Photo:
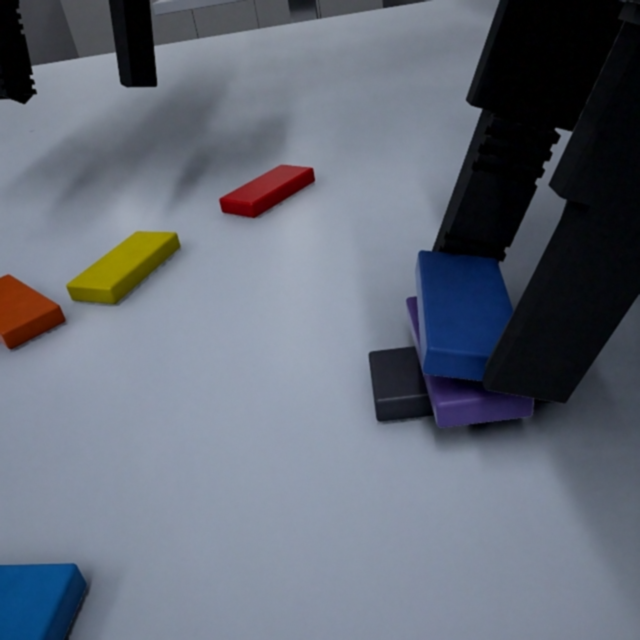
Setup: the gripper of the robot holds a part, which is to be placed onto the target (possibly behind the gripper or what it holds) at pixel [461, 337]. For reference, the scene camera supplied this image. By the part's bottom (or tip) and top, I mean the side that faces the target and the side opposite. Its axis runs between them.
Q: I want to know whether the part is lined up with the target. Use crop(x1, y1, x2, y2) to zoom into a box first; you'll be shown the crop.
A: crop(310, 190, 580, 460)
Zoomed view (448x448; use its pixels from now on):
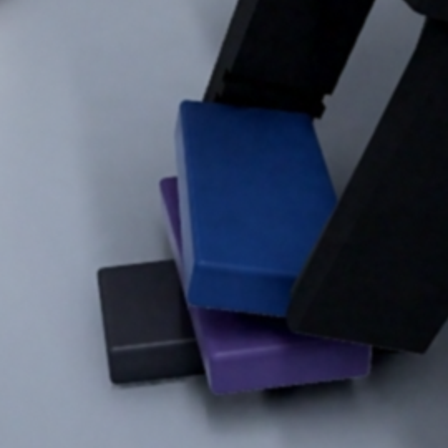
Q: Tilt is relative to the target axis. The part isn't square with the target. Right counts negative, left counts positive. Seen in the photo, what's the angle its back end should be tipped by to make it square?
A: 13°
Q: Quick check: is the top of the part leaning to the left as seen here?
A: No.
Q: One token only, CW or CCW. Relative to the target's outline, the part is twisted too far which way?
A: CW
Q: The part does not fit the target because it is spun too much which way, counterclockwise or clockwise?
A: clockwise
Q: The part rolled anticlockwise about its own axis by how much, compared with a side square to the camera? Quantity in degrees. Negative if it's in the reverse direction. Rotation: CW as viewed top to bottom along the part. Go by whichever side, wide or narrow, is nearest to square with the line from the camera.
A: 13
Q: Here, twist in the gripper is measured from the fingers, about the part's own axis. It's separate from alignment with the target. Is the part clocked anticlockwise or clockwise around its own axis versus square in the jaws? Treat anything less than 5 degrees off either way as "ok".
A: Clockwise
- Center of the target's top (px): (251, 245)
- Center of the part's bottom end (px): (250, 219)
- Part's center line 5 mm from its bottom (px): (258, 188)
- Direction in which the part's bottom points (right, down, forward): [-0.08, 0.84, 0.54]
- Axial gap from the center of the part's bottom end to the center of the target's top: 4.2 mm
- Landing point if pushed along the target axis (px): (251, 245)
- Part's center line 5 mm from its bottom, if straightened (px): (250, 188)
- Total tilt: 13 degrees
